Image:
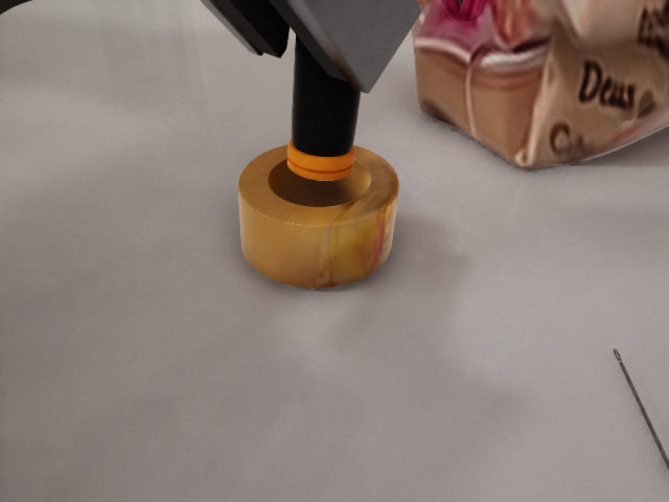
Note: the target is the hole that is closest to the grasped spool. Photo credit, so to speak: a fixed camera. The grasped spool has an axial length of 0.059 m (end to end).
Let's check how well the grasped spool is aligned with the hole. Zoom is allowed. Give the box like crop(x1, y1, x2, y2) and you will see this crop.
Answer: crop(250, 50, 440, 240)
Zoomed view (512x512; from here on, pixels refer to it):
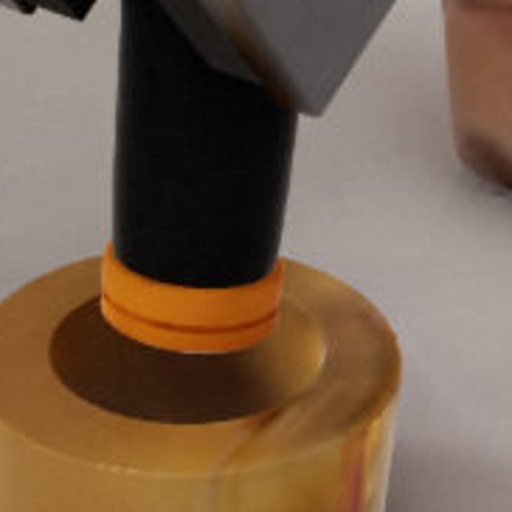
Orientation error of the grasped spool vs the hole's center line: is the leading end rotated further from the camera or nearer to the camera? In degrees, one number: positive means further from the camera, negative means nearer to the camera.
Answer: -4
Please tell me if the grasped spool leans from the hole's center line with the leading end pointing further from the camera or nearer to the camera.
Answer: Nearer
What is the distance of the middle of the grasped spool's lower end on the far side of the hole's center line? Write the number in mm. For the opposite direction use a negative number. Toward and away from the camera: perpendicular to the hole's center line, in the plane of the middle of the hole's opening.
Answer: -0.2
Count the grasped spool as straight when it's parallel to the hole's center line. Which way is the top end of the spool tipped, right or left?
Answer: It's tipped right.
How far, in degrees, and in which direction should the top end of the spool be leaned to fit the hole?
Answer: 3° to the left
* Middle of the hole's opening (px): [186, 346]
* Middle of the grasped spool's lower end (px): [189, 314]
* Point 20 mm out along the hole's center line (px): [191, 158]
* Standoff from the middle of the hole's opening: 3.8 mm
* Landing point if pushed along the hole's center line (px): [188, 348]
